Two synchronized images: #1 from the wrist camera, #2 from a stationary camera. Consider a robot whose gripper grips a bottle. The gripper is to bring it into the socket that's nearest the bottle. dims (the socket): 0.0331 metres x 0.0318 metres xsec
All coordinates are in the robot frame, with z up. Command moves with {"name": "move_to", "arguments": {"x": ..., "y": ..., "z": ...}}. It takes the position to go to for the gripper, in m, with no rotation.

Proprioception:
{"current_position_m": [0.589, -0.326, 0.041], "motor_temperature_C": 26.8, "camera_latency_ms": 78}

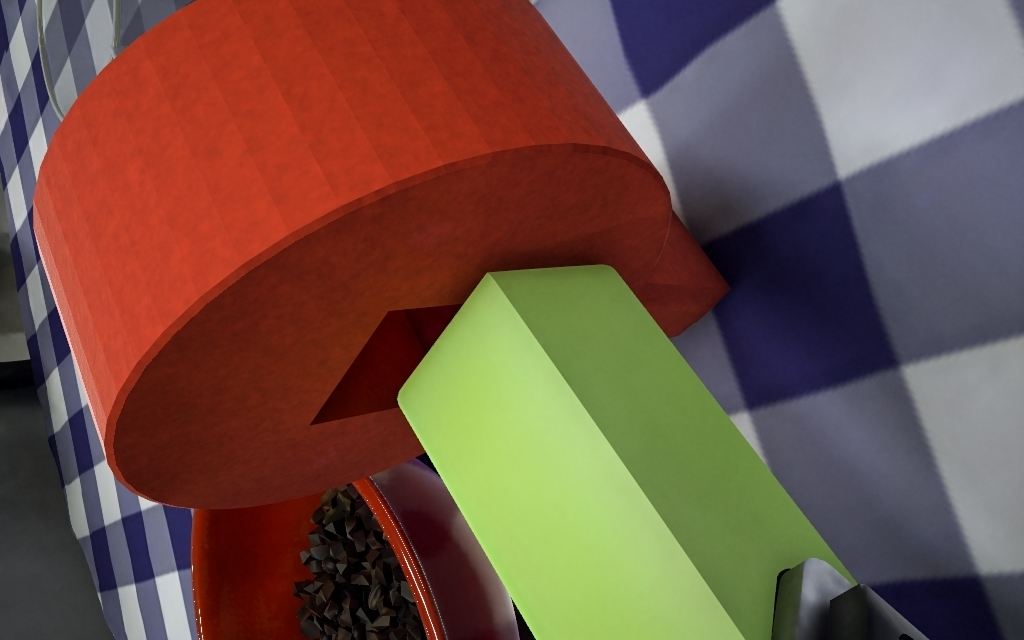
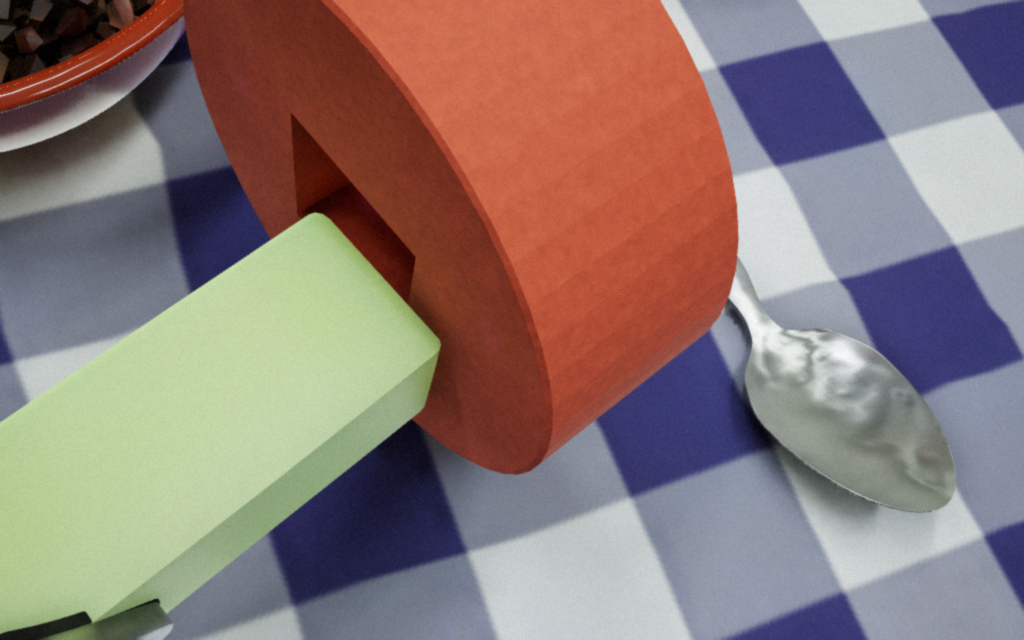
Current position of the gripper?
[0.589, -0.326, 0.041]
